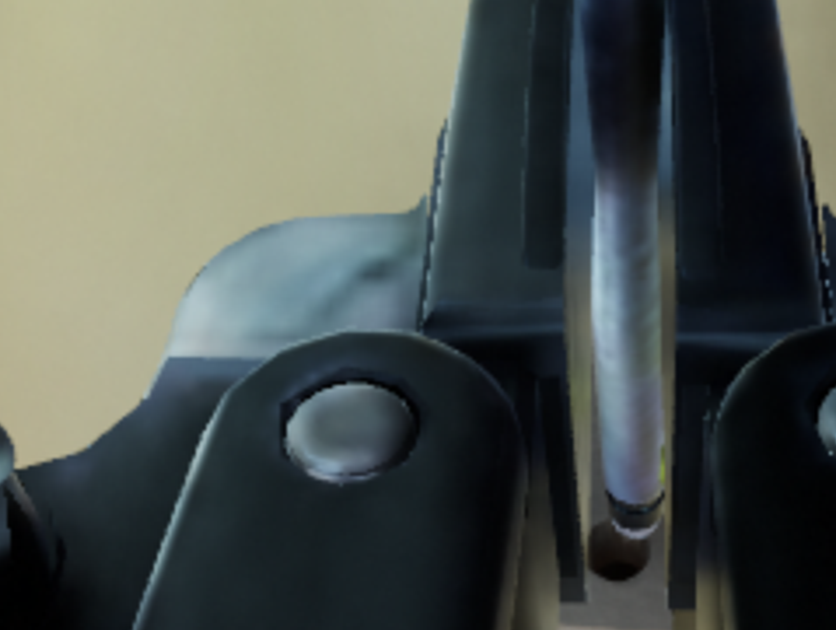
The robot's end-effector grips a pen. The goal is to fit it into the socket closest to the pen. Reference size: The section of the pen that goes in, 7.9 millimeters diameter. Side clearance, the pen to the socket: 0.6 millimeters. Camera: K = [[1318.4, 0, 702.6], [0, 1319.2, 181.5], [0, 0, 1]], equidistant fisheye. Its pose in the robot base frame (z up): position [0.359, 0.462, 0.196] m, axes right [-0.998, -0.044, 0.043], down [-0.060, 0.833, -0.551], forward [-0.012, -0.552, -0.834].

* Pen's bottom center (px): (636,516)
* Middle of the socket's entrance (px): (616,549)
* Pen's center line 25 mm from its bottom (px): (634,450)
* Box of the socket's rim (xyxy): [583, 518, 649, 581]
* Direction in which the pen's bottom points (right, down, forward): [-0.04, 0.54, 0.84]
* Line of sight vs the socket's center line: 17 degrees
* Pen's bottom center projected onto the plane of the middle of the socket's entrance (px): (636,523)

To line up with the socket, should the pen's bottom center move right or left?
Left

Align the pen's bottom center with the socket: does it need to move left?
Yes

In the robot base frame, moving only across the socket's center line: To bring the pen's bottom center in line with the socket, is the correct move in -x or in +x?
+x

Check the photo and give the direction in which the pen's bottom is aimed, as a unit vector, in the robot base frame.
[0.00, -0.02, -1.00]

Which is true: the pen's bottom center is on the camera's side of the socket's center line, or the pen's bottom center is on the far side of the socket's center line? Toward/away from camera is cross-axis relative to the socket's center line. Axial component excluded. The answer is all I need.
Far side

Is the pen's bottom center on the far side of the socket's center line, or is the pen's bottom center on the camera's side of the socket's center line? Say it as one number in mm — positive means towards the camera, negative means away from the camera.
-4

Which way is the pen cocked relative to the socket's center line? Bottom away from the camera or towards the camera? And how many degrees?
1 degree away

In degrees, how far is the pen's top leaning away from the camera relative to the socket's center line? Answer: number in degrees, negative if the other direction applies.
-1

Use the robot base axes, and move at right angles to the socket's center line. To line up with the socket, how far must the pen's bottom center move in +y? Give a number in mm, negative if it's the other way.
4

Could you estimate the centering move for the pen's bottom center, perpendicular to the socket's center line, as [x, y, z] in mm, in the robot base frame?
[2.4, 3.9, 0.0]
